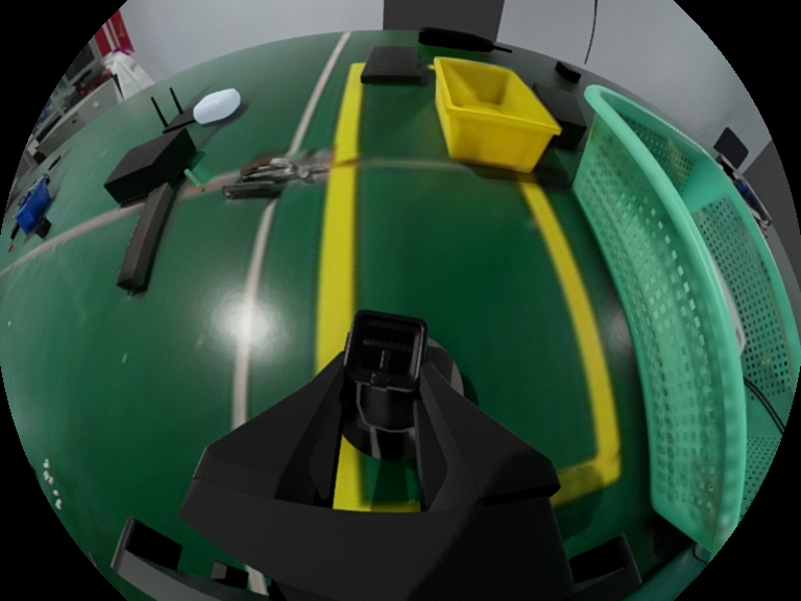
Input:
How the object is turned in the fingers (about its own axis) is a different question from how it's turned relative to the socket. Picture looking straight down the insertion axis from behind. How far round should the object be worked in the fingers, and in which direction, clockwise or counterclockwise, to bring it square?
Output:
8° counterclockwise

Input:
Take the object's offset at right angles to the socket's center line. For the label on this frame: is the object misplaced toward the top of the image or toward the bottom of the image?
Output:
Top

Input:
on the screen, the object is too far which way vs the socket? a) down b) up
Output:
b

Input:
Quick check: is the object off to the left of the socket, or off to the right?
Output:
It's off to the left.

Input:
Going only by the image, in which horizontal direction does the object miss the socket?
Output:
Leftward

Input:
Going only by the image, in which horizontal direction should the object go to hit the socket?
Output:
Rightward
